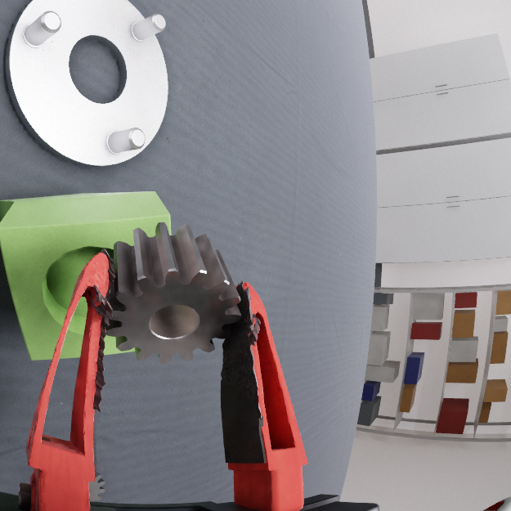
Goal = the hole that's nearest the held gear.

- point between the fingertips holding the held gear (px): (174, 265)
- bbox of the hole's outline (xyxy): [42, 246, 147, 336]
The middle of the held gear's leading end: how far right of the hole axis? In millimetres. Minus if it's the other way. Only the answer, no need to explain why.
28.4
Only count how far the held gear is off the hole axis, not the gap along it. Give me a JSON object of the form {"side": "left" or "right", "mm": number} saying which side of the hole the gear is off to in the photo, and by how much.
{"side": "right", "mm": 28.4}
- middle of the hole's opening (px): (95, 294)
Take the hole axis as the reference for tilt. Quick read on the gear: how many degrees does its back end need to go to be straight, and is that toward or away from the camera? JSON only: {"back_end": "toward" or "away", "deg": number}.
{"back_end": "toward", "deg": 11.3}
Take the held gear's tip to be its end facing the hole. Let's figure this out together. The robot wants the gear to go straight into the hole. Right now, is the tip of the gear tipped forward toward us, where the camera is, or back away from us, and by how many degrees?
Forward toward us, 11.3 degrees.
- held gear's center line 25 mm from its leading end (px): (174, 321)
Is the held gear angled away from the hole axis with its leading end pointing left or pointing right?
right
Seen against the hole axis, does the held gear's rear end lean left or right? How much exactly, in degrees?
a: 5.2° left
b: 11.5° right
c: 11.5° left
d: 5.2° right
a
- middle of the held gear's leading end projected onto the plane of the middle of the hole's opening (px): (150, 242)
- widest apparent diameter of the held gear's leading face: 117 px
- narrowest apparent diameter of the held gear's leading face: 90 px
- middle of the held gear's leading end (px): (163, 271)
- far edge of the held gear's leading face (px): (170, 312)
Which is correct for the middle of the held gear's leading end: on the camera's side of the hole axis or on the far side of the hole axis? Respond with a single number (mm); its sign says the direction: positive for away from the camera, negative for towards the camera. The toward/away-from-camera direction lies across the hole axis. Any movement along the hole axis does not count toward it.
-20.8
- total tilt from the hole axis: 12.4°
